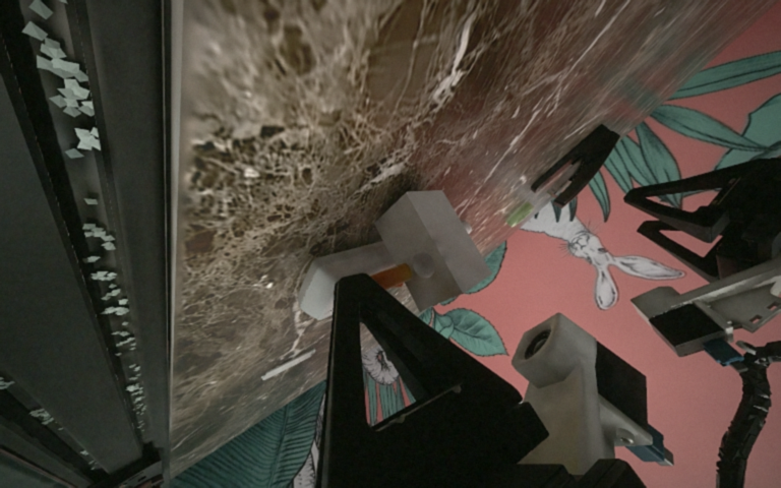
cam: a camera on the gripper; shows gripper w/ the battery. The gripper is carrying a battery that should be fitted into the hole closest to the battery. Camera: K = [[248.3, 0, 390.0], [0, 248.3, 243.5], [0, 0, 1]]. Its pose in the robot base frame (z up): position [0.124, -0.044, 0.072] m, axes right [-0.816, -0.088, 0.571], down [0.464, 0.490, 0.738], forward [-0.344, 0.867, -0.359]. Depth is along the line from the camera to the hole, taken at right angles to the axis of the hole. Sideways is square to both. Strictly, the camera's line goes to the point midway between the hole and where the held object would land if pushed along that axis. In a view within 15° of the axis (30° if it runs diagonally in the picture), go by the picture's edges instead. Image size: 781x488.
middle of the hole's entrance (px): x=423, y=264
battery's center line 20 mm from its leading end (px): x=378, y=282
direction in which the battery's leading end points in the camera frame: [0.81, -0.26, 0.52]
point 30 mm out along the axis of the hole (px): x=384, y=280
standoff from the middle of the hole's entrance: 1.7 mm
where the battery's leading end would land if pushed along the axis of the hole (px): x=410, y=269
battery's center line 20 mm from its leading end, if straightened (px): x=383, y=280
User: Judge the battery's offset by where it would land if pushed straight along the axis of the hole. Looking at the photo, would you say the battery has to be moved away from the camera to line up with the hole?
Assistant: No
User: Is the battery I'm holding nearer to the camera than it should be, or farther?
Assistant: It's farther than it should be.
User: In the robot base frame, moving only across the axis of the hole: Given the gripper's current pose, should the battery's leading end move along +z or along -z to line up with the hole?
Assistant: +z
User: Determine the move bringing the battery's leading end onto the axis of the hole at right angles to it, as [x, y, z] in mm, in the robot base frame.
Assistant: [-4.5, -8.4, 3.7]
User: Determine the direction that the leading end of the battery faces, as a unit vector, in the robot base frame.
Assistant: [-0.96, 0.25, 0.08]
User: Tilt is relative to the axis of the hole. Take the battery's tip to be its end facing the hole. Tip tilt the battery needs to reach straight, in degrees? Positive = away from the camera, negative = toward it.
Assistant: +14.2°
